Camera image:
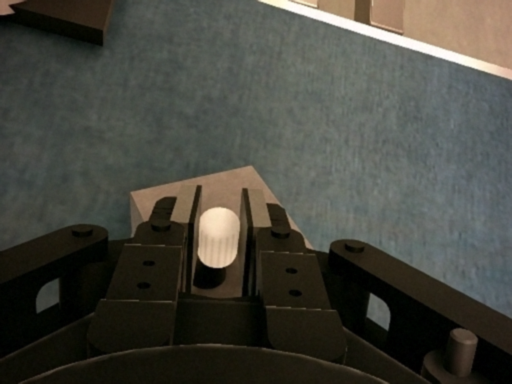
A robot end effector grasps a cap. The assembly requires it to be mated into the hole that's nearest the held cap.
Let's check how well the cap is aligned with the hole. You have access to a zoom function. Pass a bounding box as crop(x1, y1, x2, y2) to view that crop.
crop(160, 180, 290, 310)
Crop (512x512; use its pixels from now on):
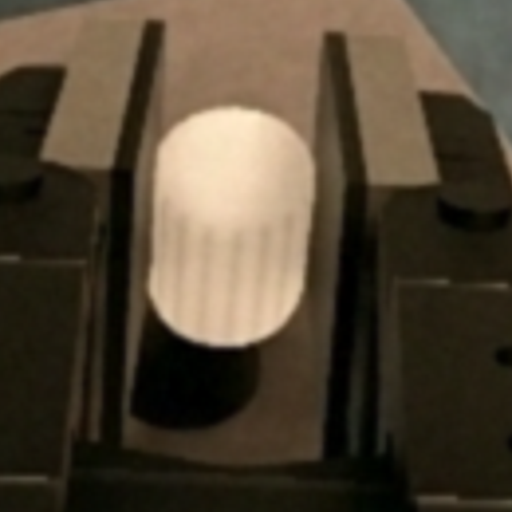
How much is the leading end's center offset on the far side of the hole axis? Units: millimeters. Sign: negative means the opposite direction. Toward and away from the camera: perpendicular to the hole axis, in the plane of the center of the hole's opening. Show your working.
Leading end at (224, 290), hole at (180, 365)
Gap along the axis ≈ 5.8 mm
Pushed straight in, it lands at (220, 333)
Its miss has a component of 35.0 px farther from the camera
Scale that way ≈ 8.45 px/mm
Offset = 35.0 / 8.45 = 4.1 mm
So: 4.1
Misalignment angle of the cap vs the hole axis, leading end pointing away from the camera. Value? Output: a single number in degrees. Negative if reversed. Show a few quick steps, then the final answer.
Leading end at (224, 290)
10 mm back along its center line: (229, 222)
If it were straight, that would be at (231, 212)
The difference has a component of 9.9 px closer to the camera
At about 8.31 px/mm, that's 9.9 / 8.31 = 1.2 mm
Its tail end leans asin(1.2 / 10) = 7° that way, so its leading end points farther from the camera
So: 7
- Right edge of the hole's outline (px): (262, 371)
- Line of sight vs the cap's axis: 36°
